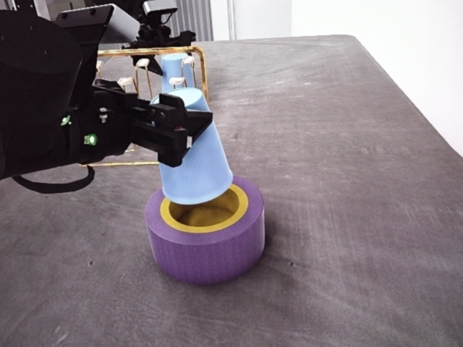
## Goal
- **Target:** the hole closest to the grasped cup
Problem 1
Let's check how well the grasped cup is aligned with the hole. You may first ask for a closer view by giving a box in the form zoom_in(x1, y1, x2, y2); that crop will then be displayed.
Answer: zoom_in(120, 130, 250, 260)
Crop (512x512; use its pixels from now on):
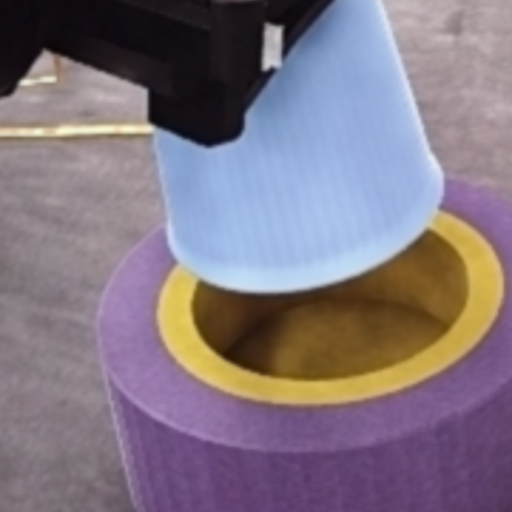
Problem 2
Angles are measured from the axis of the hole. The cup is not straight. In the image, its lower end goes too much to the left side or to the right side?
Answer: right
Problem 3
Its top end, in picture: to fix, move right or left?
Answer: right
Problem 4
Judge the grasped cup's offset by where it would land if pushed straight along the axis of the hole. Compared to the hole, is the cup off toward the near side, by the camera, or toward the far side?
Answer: Toward the far side, 9.5 mm.
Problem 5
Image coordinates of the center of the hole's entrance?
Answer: (330, 290)
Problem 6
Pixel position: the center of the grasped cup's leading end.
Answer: (305, 205)
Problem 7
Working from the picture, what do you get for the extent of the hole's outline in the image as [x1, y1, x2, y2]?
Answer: [192, 212, 469, 380]
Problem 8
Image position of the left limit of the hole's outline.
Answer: (191, 308)
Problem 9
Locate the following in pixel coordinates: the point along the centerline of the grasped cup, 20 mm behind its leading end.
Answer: (291, 150)
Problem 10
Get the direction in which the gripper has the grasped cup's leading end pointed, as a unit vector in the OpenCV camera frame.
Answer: [0.16, 0.82, 0.55]
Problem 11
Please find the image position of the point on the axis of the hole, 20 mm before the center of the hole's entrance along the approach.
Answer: (324, 235)
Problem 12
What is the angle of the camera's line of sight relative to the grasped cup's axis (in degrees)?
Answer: 56
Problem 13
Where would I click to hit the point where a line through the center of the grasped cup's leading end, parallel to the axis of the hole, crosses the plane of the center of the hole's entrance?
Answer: (314, 273)
